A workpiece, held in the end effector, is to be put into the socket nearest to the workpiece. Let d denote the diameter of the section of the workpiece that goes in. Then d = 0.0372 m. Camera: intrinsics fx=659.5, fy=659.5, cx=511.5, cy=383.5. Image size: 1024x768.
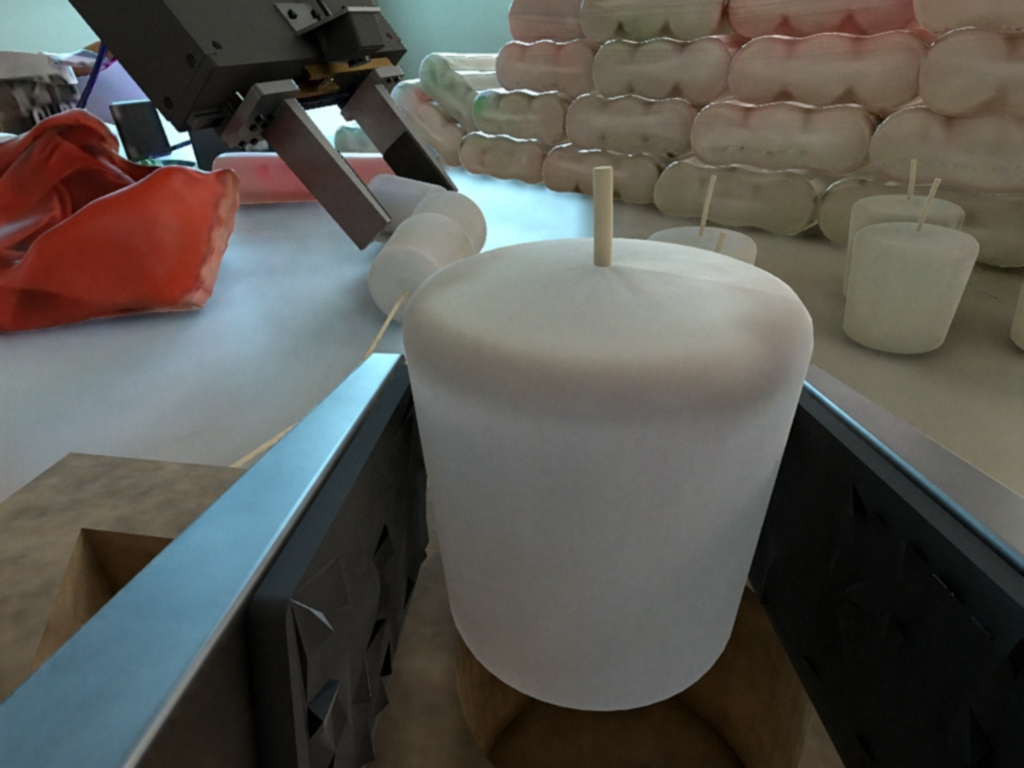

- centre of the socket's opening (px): (627, 655)
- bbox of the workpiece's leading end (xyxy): [452, 509, 729, 718]
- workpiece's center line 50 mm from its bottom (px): (606, 172)
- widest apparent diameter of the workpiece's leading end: 279 px
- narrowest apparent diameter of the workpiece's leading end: 208 px
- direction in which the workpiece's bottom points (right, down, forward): [0.02, 0.89, 0.46]
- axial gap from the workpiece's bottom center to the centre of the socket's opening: 0.06 cm
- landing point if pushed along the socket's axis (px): (588, 598)
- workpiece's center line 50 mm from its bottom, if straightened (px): (596, 174)

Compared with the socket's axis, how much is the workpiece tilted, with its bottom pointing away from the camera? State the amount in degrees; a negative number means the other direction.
-1

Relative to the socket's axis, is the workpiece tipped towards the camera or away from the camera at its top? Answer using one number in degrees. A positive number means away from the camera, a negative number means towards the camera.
1

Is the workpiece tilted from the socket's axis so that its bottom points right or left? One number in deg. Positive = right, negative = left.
-1

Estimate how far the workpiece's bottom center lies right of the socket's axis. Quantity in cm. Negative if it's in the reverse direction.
-0.48

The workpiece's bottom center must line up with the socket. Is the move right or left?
right

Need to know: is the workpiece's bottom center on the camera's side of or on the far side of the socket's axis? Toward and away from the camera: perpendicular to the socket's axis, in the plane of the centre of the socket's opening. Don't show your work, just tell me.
far side
